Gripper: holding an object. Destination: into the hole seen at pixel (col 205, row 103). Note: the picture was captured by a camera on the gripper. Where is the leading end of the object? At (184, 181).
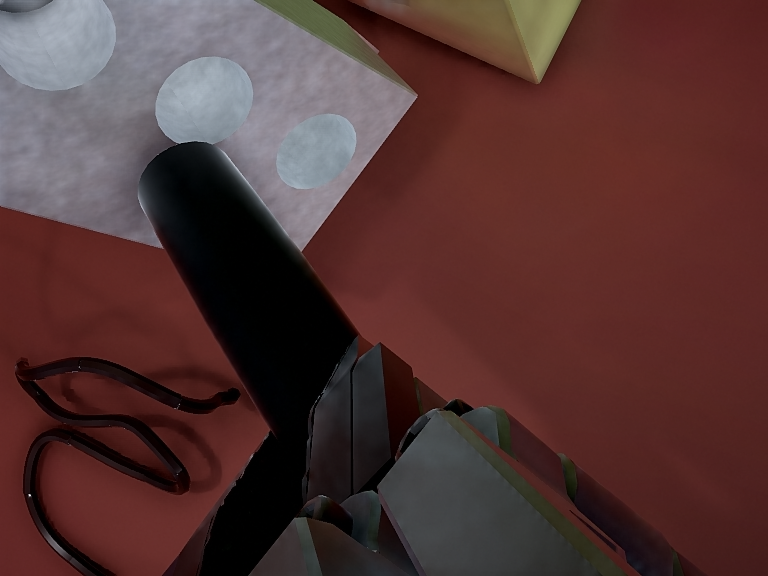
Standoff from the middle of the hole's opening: 17.2 mm
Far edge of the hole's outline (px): (226, 138)
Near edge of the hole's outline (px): (182, 64)

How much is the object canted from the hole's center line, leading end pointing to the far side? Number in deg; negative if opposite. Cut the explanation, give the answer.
0
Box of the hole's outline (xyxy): [155, 56, 253, 147]
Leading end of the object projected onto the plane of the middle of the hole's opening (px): (156, 134)
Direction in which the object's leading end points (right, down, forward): [-0.51, -0.64, 0.57]

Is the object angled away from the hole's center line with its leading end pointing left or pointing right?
Left

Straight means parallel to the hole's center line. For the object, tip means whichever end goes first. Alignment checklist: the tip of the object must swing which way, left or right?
right

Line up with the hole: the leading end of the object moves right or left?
Right

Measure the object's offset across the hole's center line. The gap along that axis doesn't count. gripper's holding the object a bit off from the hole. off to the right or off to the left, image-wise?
to the left
